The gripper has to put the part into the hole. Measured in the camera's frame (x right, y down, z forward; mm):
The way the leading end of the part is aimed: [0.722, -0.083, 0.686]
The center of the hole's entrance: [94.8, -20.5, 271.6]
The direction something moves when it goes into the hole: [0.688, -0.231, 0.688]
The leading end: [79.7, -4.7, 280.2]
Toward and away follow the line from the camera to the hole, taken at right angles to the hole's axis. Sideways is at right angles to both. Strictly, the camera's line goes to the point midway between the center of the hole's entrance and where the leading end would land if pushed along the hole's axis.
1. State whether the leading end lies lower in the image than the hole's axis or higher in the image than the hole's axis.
lower

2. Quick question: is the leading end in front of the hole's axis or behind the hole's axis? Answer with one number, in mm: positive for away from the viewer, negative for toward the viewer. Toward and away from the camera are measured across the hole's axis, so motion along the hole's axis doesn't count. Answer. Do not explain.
+20.5

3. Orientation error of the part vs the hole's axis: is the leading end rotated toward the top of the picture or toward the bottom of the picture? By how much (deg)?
down, 8.6 degrees
